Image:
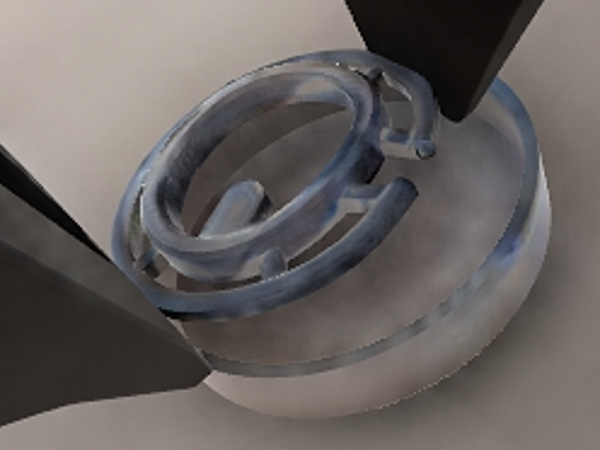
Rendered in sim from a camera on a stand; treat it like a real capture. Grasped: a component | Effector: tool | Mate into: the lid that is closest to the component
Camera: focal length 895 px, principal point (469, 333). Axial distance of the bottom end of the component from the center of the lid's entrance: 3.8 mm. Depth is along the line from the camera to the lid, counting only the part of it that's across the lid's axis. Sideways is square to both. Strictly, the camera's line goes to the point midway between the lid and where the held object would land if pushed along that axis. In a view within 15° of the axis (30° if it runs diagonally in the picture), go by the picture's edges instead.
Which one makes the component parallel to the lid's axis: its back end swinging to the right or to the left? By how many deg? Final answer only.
2.4° right
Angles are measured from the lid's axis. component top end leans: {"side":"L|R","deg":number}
{"side":"L","deg":2.4}
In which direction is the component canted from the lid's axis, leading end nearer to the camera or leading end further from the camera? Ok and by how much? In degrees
6.1° nearer
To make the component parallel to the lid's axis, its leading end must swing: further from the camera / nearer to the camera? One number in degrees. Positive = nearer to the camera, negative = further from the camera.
-6.1
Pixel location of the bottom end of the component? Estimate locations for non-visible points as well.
(281, 177)
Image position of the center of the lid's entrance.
(326, 192)
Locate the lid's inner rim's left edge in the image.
(145, 293)
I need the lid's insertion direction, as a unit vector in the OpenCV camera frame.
[0.25, 0.55, 0.80]
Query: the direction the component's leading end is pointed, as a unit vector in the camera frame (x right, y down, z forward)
[0.33, 0.60, 0.73]
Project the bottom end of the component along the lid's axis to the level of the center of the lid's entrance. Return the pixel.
(295, 200)
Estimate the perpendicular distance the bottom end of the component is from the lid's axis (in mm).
3.6
